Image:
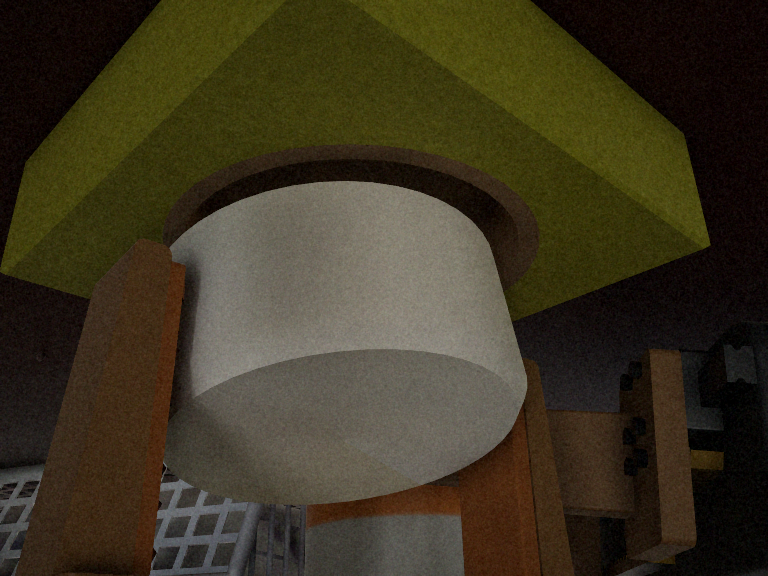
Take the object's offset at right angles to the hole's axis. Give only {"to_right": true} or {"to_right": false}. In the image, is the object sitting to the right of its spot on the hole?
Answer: {"to_right": false}
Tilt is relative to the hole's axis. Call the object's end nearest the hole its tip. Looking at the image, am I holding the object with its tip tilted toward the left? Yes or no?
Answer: Yes
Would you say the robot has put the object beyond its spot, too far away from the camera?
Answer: No
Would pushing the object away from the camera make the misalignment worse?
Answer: No
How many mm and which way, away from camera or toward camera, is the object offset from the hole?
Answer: 2 mm toward the camera.
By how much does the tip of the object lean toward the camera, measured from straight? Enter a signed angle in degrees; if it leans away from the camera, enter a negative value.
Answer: -9°
